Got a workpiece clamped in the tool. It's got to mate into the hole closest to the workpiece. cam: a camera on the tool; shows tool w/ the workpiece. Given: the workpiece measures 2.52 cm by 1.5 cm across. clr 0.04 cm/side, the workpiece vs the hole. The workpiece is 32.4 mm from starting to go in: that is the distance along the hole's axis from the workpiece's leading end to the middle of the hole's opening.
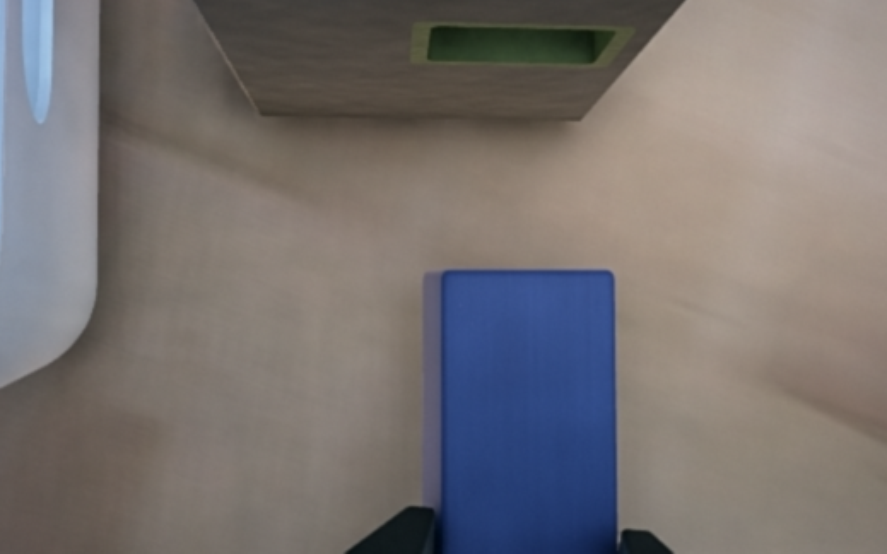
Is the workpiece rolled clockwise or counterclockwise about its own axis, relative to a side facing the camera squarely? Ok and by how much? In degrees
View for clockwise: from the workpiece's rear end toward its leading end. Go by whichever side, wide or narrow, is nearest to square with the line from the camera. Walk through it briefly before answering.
Across its leading end, its midline runs from [431, 269] to [597, 269]
Square to the camera, that would run from [429, 269] to [603, 269]
So it's rolled about 17° clockwise
Answer: Clockwise, 17 deg
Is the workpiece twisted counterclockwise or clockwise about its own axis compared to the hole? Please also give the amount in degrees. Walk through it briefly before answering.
Across its leading end, its midline runs from [431, 269] to [597, 269]
Matched to the hole, that would run from [429, 269] to [601, 269]
So it's rolled about 10° clockwise
Answer: Clockwise, 10 deg
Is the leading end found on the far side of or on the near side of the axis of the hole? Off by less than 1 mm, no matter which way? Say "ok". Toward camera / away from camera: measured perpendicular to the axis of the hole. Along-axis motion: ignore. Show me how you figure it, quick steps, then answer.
Leading end at [516, 269], hole at [517, 46]
Gap along the axis ≈ 32.4 mm
Pushed straight in, it lands at [513, 54]
Its miss has a component of 7.7 px to the far side
Scale that way ≈ 2.11 px/mm
Offset = 7.7 / 2.11 = 3.6 mm
Answer: Far side
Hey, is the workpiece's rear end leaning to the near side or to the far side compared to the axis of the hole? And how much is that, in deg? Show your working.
If it were straight, the workpiece would be seen about 86° from end-on
It's seen about 90° from end-on
Its rear end leans 90 - 86 = 4° to the far side, so its leading end points to the near side
Answer: Far side, 4 deg
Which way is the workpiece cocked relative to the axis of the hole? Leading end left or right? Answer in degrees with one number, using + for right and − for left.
0
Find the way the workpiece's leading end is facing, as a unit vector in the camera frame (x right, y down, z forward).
[0.00, -1.00, 0.07]
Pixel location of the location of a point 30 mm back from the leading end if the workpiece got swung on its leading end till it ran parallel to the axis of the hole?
[518, 482]
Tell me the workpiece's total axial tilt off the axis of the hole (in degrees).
4 deg
